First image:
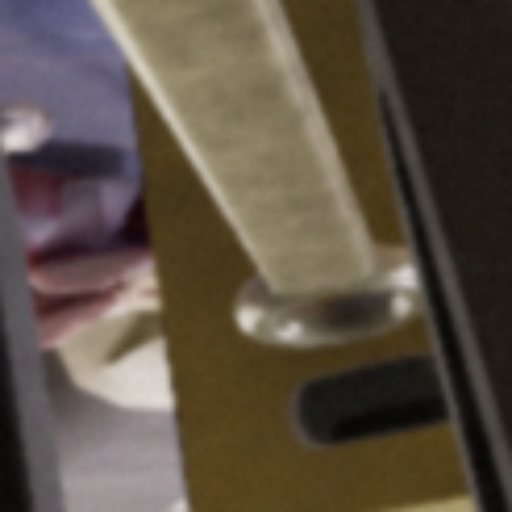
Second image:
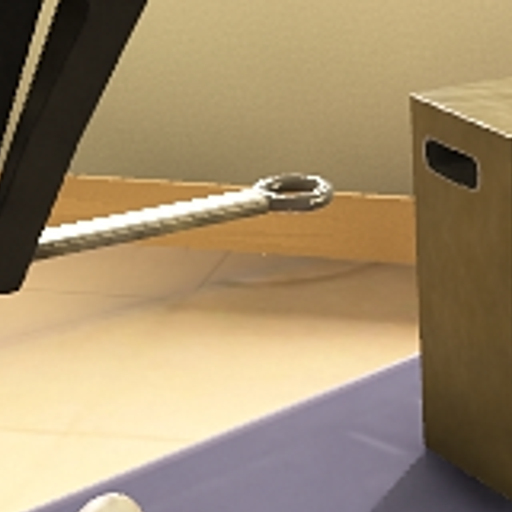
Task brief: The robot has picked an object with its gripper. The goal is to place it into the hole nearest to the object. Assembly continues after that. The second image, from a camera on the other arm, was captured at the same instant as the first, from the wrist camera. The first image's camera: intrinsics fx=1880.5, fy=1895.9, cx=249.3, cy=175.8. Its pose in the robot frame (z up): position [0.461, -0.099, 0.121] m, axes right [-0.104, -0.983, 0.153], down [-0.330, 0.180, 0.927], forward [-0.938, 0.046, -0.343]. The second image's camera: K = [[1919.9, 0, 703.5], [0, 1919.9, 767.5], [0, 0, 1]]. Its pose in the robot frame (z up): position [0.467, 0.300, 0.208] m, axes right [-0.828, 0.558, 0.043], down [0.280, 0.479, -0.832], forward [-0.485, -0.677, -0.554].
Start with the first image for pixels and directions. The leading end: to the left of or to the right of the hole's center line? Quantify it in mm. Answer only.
right, 0.1 mm
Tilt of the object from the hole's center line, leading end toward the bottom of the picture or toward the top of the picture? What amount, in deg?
down, 1.5 deg
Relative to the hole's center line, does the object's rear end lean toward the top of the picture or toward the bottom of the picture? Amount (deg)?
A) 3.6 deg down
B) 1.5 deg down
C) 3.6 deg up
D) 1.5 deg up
D
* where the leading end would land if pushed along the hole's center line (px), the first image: (396, 396)
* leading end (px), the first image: (350, 324)
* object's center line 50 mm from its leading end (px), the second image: (117, 228)
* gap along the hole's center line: 32.3 mm
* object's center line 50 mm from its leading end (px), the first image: (251, 128)
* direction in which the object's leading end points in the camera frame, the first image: [0.18, 0.34, 0.92]
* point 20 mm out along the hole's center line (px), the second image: (377, 178)
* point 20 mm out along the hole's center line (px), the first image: (369, 353)
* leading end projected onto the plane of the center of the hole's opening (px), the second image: (451, 163)
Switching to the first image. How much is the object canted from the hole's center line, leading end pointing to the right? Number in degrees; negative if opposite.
-1.2
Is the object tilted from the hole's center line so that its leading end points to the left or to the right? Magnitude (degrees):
left, 1.2 deg
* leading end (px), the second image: (329, 186)
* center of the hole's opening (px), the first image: (396, 394)
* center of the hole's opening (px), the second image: (451, 164)
